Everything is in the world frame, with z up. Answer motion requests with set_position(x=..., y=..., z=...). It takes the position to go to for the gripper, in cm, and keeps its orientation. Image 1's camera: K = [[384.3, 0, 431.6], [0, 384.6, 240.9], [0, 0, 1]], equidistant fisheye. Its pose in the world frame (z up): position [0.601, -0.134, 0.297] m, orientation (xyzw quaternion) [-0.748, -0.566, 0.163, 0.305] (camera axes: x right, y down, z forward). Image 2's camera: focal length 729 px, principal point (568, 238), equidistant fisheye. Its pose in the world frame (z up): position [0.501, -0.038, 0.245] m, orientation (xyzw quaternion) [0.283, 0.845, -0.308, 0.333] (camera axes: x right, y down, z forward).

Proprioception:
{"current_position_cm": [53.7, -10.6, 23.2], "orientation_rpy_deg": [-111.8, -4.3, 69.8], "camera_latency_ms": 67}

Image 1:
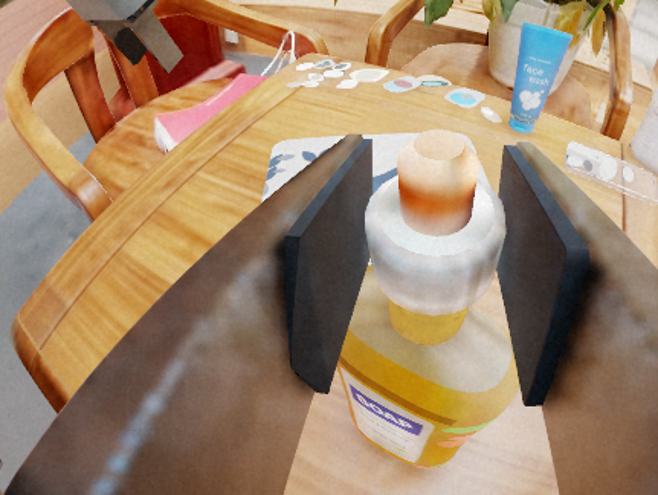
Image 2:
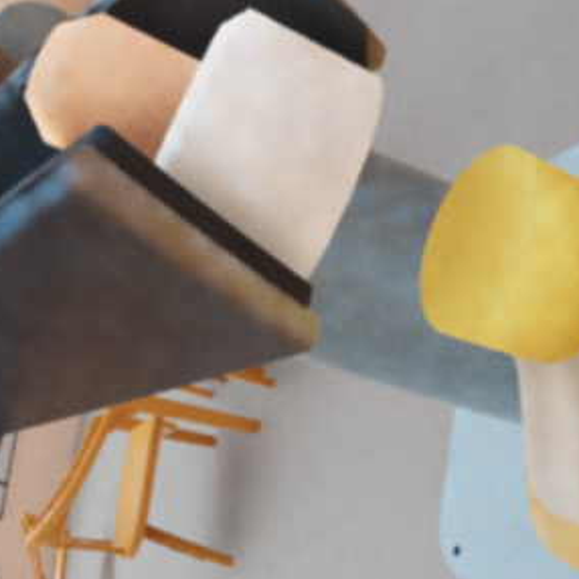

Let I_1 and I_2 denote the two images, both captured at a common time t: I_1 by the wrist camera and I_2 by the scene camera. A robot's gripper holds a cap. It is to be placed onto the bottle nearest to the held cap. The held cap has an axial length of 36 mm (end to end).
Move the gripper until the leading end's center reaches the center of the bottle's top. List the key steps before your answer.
Now at [53.7, -10.6, 23.2]
Move by [-0.4, 0.3, -1.9]
x: 53.7 - 0.4 = 53.3
y: -10.6 + 0.3 = -10.3
z: 23.2 - 1.9 = 21.3
=> set_position(x=53.3, y=-10.3, z=21.3)
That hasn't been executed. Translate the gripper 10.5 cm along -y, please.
set_position(x=53.7, y=-21.1, z=23.2)
